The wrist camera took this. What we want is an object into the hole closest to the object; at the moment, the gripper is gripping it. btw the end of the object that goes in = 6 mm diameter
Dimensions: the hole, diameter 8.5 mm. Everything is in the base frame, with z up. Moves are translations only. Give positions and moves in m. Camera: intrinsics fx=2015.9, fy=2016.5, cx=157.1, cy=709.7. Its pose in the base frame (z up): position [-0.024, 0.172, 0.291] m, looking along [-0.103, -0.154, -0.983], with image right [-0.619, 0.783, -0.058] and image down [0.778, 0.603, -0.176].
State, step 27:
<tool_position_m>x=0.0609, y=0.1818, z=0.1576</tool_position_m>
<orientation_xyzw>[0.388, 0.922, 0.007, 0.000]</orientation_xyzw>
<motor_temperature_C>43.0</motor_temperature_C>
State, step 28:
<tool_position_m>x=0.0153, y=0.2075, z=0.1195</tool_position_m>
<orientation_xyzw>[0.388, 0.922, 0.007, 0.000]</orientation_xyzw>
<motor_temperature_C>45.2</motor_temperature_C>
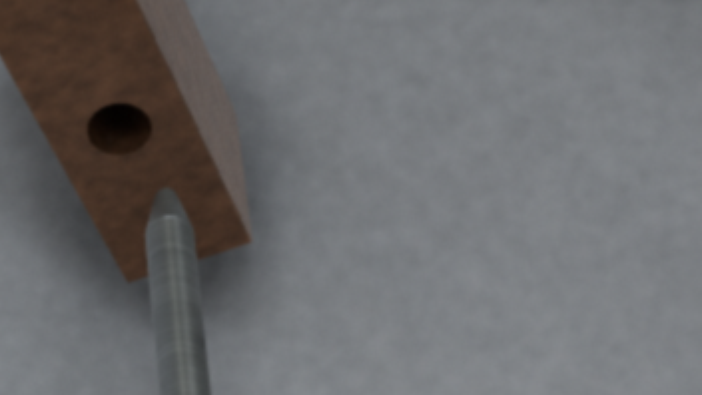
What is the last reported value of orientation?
[0.388, 0.922, 0.007, 0.000]
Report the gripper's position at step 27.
x=0.0609, y=0.1818, z=0.1576
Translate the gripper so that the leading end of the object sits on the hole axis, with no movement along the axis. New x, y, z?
x=0.0199, y=0.2046, z=0.1163
